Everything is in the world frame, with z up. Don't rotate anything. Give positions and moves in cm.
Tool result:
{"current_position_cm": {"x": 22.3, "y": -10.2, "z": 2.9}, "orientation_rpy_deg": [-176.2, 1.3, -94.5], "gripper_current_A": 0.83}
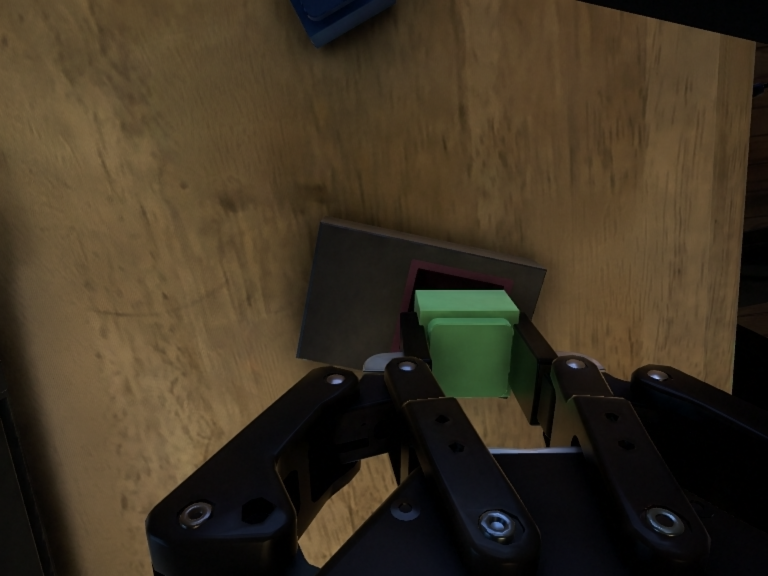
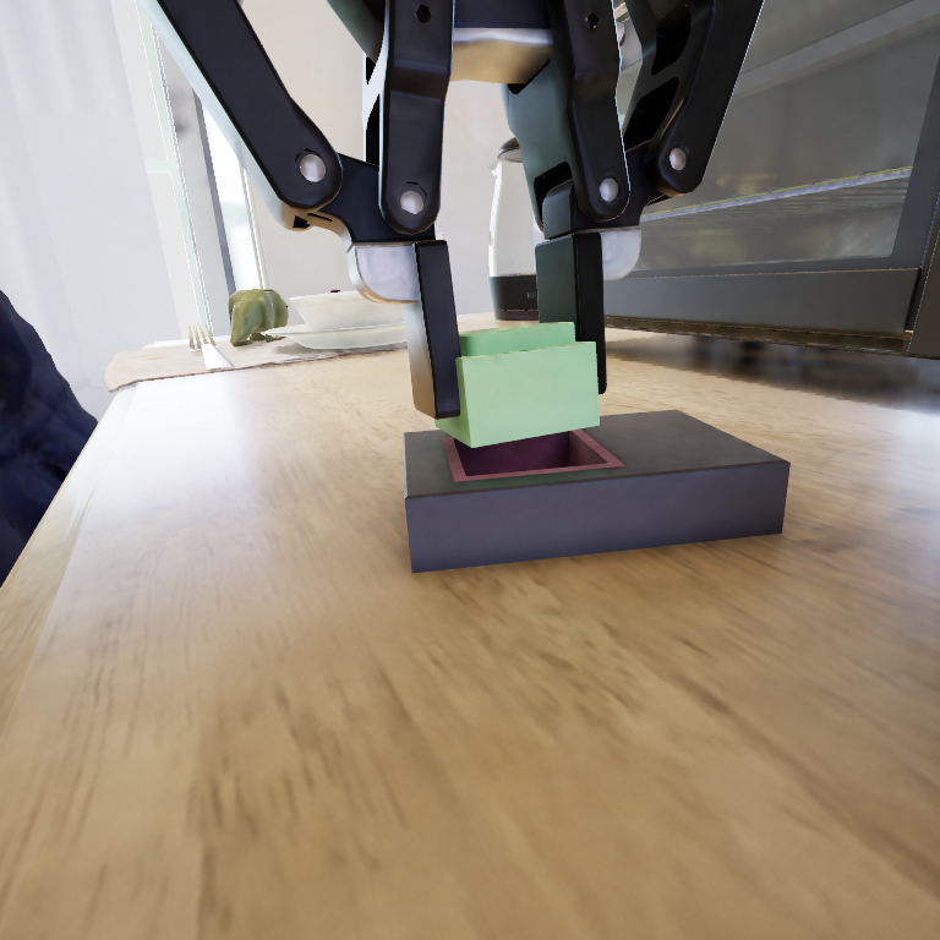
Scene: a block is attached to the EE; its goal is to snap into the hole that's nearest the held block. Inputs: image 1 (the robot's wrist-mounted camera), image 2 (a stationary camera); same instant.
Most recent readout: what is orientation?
[-176.2, 1.3, -94.5]
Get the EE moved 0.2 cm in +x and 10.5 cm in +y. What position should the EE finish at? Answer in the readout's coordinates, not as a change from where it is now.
{"x": 22.5, "y": 0.3, "z": 2.9}
